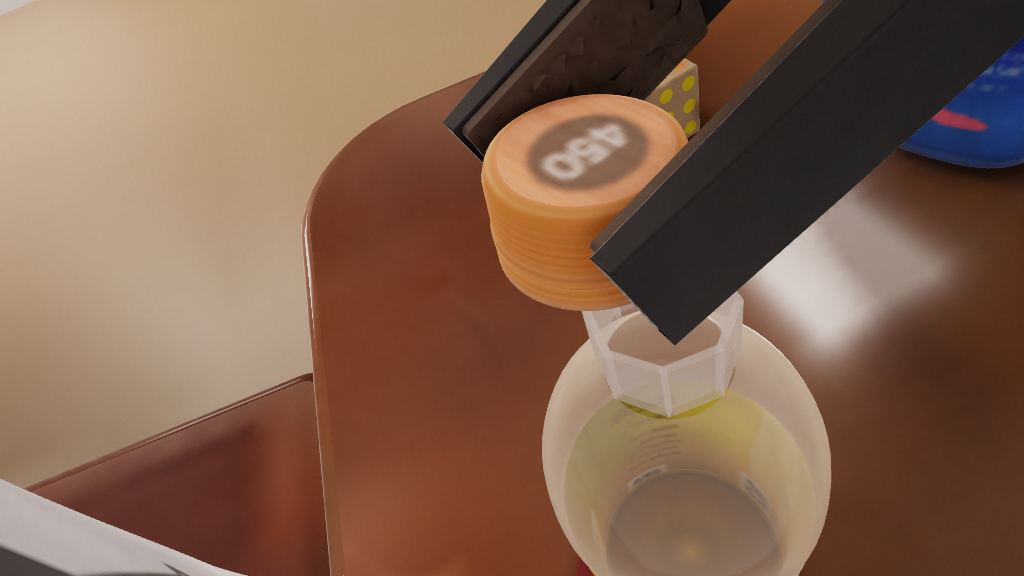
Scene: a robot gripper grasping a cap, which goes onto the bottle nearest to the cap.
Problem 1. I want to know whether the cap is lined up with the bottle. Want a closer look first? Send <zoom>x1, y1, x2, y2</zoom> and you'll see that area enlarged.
<zoom>390, 60, 850, 520</zoom>
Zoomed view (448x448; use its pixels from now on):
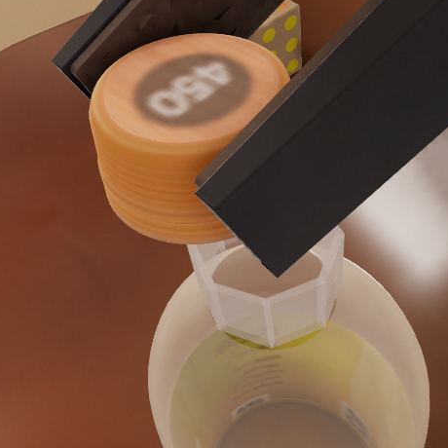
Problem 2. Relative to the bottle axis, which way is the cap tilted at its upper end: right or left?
right
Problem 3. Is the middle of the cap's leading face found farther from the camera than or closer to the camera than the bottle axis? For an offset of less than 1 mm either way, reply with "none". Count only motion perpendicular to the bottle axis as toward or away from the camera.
farther
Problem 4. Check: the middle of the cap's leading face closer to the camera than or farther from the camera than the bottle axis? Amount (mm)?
farther, 8.5 mm
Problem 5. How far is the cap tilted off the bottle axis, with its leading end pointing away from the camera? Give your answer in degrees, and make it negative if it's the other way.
-2
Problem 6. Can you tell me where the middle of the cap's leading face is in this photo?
[196, 174]
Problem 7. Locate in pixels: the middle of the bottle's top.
[262, 239]
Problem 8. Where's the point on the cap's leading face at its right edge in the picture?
[290, 161]
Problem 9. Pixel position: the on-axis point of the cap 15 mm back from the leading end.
[189, 105]
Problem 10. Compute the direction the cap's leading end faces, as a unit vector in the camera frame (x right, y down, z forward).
[0.17, 0.65, 0.74]
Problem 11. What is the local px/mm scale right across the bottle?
5.9
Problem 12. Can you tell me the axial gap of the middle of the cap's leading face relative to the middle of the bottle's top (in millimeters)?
10.4 mm
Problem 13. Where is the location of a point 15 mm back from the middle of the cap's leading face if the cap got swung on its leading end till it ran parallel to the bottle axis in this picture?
[181, 109]
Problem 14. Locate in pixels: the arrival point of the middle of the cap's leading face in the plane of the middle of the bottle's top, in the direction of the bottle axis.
[205, 211]
